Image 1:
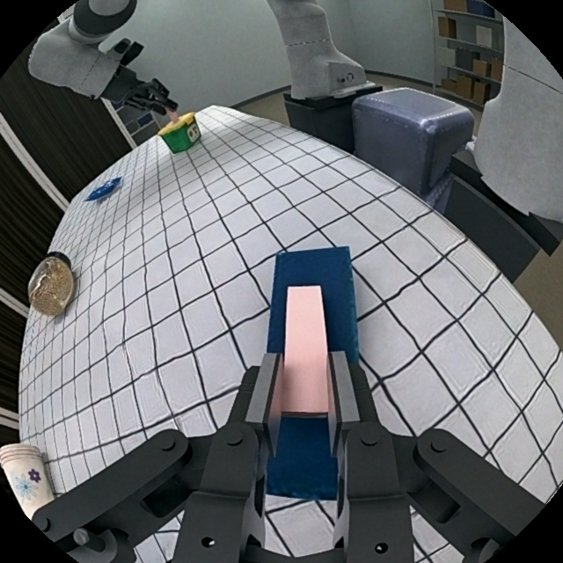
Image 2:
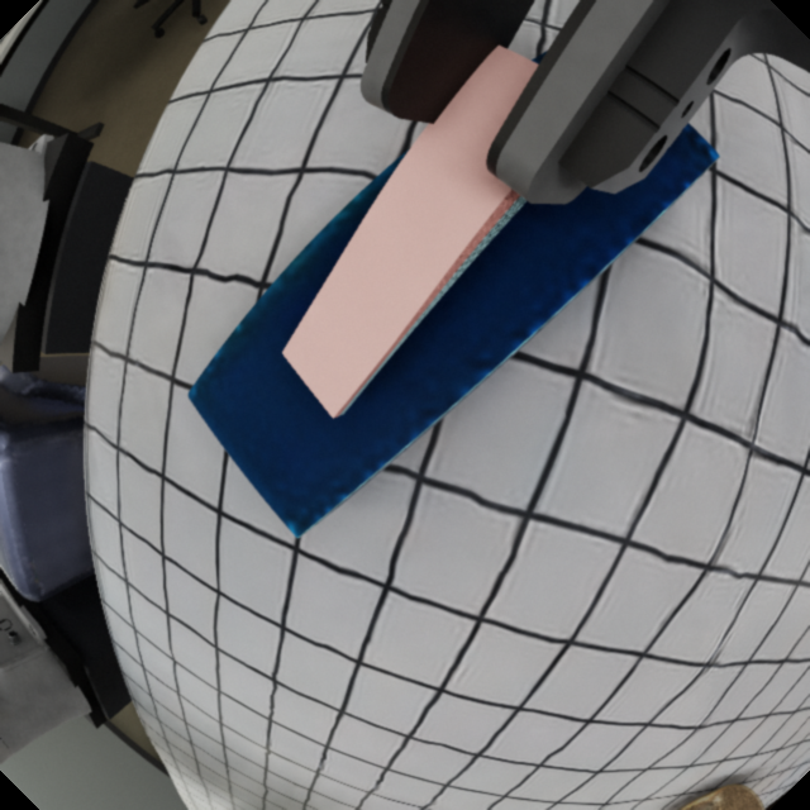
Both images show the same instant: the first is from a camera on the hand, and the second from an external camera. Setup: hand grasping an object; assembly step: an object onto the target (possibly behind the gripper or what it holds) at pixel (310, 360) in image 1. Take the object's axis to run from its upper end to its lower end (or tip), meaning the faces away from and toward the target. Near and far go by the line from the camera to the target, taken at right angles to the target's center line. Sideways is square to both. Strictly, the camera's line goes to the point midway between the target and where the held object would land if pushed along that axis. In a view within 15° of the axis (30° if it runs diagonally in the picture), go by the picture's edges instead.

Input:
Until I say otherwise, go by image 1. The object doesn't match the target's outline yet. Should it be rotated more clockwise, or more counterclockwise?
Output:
It should be rotated more clockwise.
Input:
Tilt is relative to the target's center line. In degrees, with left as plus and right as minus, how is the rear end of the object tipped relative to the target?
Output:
-12°
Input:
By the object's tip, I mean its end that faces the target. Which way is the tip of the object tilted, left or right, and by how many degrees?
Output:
Left, 12 degrees
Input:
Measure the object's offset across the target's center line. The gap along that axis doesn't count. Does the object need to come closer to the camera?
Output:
Yes.
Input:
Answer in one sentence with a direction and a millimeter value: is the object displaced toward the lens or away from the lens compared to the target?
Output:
It is displaced 3.6 mm away from the lens.
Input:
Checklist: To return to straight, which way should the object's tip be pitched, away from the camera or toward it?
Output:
The tip should be pitched 9° away from the camera.
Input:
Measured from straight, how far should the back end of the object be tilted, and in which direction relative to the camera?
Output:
9°, toward the camera
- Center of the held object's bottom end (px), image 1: (305, 345)
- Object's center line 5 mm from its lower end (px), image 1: (304, 340)
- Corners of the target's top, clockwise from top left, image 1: (275, 251), (349, 244), (356, 501), (252, 493)
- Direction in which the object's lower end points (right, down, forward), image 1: [0.12, 0.72, 0.68]
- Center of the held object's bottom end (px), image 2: (425, 239)
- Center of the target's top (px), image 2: (447, 249)
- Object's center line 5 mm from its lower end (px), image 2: (413, 234)
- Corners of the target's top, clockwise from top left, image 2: (184, 395), (576, 32), (724, 155), (295, 542)
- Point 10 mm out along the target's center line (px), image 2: (442, 235)
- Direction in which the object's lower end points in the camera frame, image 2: [0.45, -0.19, 0.87]
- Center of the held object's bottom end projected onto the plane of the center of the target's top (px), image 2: (437, 262)
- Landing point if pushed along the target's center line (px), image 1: (309, 353)
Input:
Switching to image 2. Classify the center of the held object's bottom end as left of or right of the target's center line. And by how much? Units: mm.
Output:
Left, 3.2 mm
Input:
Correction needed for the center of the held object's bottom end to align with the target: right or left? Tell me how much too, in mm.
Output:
Right, 3.2 mm
